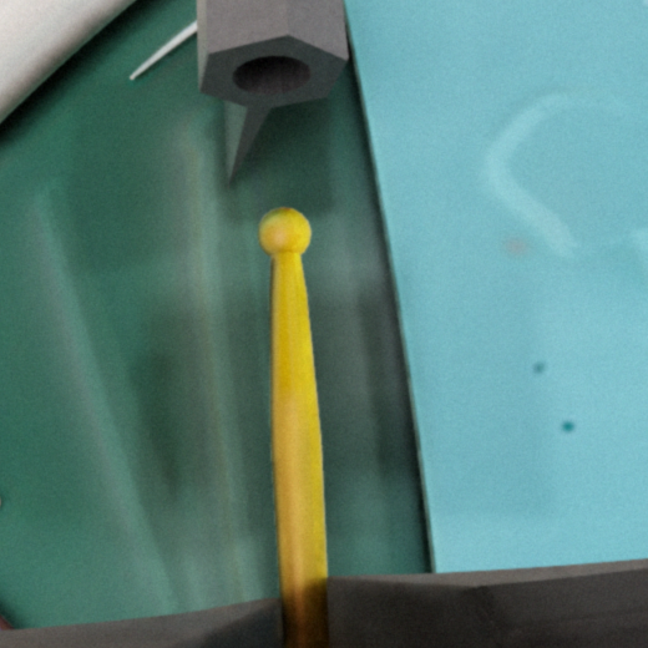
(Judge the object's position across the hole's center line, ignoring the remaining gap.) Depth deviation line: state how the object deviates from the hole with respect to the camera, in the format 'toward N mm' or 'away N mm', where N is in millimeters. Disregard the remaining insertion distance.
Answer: away 1.6 mm

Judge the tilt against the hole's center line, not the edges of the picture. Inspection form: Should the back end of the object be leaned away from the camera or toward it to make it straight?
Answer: The back end should be leaned 3° toward the camera.

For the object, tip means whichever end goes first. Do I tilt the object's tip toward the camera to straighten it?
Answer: No.
